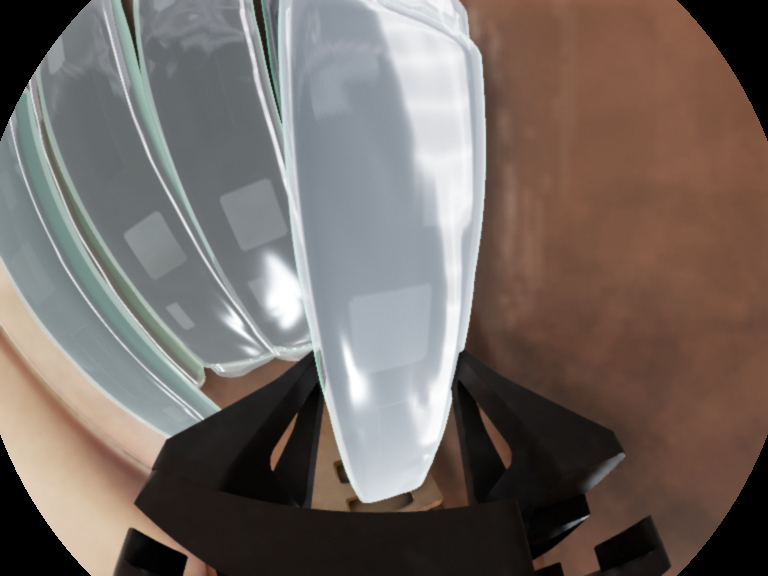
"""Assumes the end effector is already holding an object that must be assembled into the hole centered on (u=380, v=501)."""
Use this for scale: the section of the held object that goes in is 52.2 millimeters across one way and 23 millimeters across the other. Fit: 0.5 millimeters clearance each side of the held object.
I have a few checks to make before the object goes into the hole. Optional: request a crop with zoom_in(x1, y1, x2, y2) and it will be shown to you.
zoom_in(240, 280, 530, 570)
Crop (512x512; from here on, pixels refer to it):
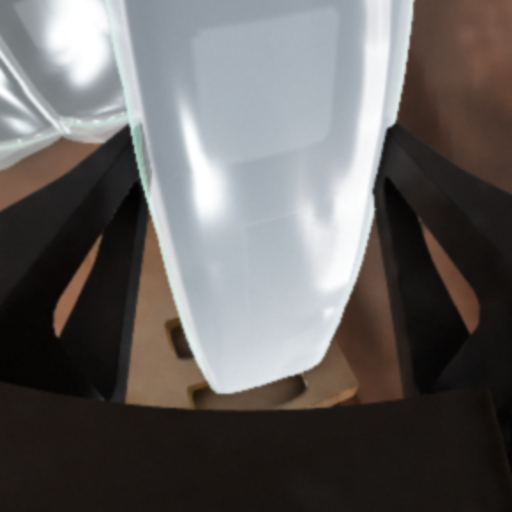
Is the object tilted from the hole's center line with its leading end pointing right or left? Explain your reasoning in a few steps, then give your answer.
Leading end at [263, 361]
50 mm back along its center line: [262, 314]
If it were straight, that would be at [252, 331]
The difference has a component of 10.3 px right
At about 2.83 px/mm, that's 10.3 / 2.83 = 3.6 mm
Its back end leans asin(3.6 / 50) = 4° that way, so its leading end points left
So: left
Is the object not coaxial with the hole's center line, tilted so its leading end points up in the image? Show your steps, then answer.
Leading end at [263, 361]
50 mm back along its center line: [262, 314]
If it were straight, that would be at [252, 331]
The difference has a component of 16.7 px up in the image
At about 2.54 px/mm, that's 16.7 / 2.54 = 6.6 mm
Its back end leans asin(6.6 / 50) = 8° that way, so its leading end points down in the image
So: no
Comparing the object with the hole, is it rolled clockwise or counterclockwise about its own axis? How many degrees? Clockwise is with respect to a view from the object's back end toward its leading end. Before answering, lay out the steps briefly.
Across its leading end, its midline runs from [206, 378] to [318, 342]
Matched to the hole, that would run from [206, 379] to [317, 341]
So it's rolled about 1° clockwise
So: clockwise, 1 deg
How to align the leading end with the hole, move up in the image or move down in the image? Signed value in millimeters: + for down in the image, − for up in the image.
11.6
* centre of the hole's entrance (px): [247, 391]
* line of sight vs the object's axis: 21 deg
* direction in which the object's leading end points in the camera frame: [0.02, 0.87, 0.49]
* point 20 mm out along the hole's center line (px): [242, 384]
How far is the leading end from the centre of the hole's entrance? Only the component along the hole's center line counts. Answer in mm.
Hard to tell from nearly end-on: about 2 to 28 mm. A look from the side would help.
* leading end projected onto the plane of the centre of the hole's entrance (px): [265, 368]
